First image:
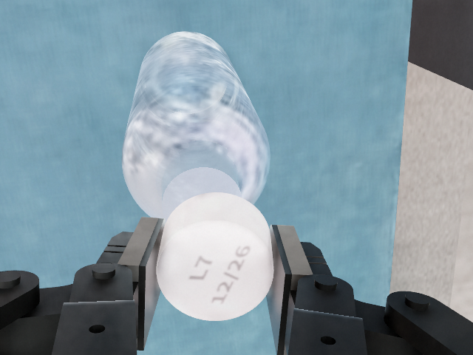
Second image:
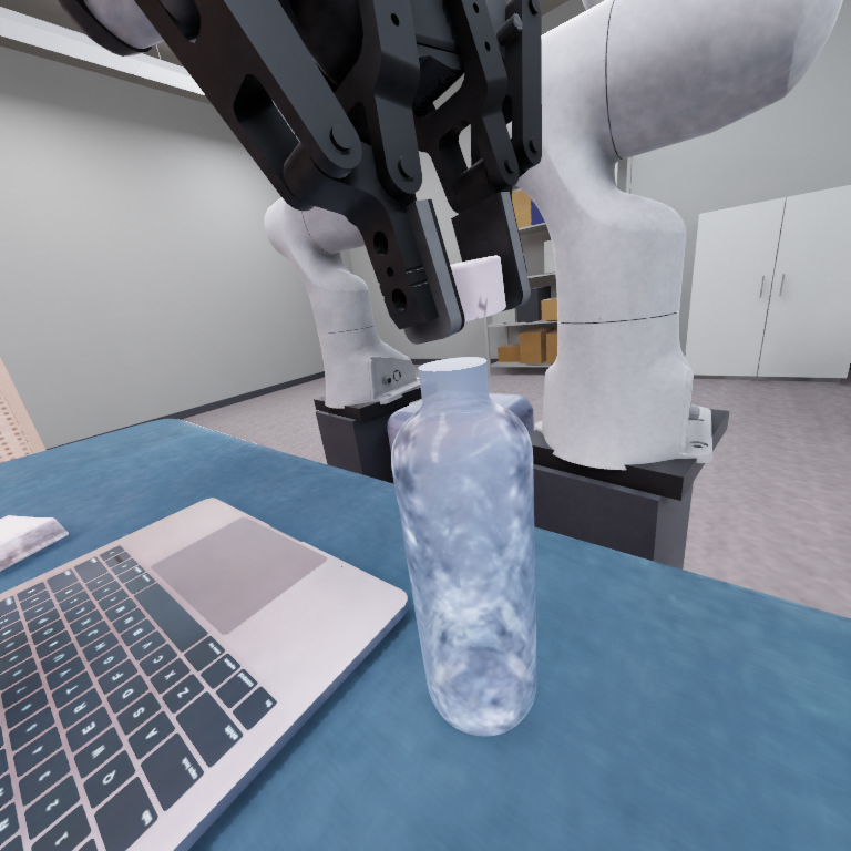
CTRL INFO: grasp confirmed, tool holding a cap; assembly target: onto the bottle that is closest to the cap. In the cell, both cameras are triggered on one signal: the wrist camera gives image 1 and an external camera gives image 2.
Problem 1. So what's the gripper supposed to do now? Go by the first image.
Tilt the cap's back end 6.1° to the right, pivoting on its leading end. Shift the cap 2.5 mm to the left and 4.1 mm nearer to the camera. Then slide it straight on.
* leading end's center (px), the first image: [216, 240]
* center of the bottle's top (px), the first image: [202, 204]
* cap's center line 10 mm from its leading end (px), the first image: [216, 259]
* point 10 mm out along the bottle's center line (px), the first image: [204, 219]
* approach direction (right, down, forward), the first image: [-0.13, -0.40, 0.91]
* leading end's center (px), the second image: [461, 315]
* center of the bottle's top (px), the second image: [452, 363]
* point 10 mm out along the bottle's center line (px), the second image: [449, 337]
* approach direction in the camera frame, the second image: [0.12, 0.94, 0.32]
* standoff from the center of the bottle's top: 17.0 mm
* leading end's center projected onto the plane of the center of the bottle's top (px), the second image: [465, 362]
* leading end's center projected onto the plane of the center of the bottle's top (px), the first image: [211, 214]
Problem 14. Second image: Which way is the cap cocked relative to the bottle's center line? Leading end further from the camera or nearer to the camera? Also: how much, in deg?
4.7° further
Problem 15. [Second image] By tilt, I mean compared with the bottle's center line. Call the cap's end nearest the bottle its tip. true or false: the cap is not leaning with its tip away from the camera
false
